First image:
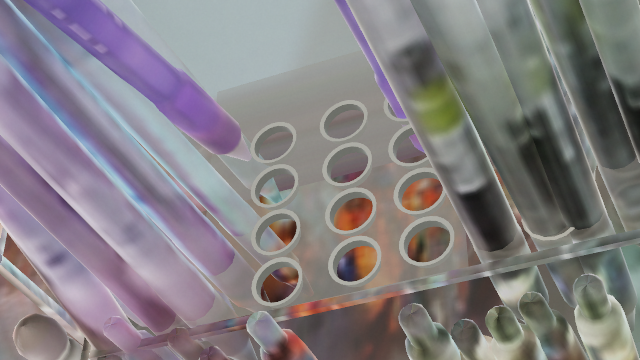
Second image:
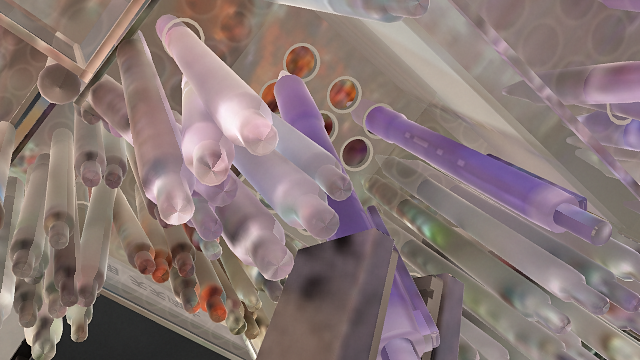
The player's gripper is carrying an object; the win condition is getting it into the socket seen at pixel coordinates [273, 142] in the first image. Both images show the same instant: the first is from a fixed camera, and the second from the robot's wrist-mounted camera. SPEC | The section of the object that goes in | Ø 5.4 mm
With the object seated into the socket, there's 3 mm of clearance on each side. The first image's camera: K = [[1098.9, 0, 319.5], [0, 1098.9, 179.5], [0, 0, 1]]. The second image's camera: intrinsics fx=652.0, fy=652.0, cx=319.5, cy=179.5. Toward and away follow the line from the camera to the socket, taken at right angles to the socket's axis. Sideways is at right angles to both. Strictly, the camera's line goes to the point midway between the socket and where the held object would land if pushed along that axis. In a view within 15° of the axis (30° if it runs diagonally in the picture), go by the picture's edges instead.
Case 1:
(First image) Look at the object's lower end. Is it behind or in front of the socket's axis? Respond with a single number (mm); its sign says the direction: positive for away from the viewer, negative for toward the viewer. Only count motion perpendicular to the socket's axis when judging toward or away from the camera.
-4
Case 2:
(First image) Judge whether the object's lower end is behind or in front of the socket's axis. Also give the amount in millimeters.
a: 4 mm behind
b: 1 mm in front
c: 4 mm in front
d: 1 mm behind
c
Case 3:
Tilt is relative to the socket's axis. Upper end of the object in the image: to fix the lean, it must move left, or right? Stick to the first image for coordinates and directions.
right
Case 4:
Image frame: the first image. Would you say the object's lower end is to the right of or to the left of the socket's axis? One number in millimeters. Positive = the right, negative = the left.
-8
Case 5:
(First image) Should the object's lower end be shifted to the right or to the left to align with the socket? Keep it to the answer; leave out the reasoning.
right
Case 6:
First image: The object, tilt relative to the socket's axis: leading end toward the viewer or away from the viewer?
away
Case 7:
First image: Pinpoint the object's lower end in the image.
(249, 159)
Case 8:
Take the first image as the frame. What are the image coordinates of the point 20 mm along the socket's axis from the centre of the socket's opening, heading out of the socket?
(240, 96)
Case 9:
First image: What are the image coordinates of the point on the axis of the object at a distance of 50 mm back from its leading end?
(154, 78)
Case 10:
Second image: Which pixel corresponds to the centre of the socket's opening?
(301, 62)
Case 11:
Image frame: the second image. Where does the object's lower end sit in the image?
(282, 72)
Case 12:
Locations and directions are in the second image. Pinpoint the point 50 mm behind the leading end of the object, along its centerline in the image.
(308, 135)
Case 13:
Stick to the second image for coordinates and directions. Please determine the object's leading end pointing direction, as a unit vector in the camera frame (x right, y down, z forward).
[-0.19, -0.49, 0.85]
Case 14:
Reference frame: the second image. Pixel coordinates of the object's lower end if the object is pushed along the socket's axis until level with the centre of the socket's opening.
(279, 70)
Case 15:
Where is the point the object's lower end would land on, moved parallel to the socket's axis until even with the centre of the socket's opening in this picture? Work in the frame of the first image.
(255, 166)
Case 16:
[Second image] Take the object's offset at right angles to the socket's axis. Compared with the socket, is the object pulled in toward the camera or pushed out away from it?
Pulled in
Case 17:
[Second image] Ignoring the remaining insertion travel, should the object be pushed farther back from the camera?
Yes.
